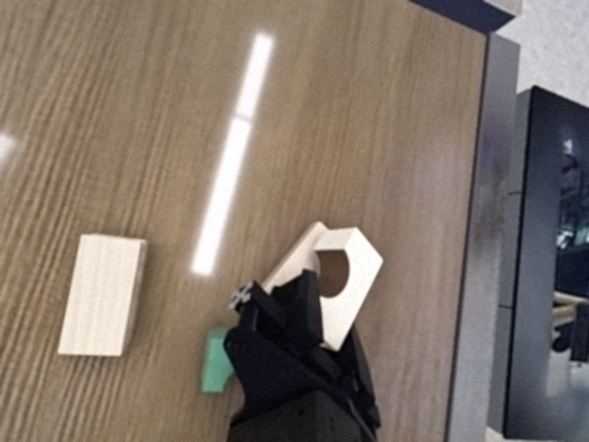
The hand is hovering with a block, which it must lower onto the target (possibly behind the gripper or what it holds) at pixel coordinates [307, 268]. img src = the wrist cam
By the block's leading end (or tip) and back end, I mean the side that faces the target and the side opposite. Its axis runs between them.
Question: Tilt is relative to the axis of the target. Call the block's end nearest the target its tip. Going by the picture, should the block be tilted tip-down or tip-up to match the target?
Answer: tip-up
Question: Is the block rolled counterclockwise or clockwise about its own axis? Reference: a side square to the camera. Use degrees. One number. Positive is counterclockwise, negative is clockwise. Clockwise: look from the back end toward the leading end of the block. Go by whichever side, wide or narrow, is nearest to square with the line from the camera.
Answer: -33
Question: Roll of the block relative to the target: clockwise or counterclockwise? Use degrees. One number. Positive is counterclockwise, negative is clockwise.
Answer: 0
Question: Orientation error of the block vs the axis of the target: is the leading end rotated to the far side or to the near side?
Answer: near side
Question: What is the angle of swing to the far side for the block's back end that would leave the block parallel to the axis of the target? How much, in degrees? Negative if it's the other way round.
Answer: -18
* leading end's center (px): (313, 283)
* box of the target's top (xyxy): [262, 220, 349, 319]
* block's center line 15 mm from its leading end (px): (330, 285)
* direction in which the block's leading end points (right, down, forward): [-0.59, 0.09, 0.80]
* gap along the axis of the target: 13 mm
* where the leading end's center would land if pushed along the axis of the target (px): (306, 281)
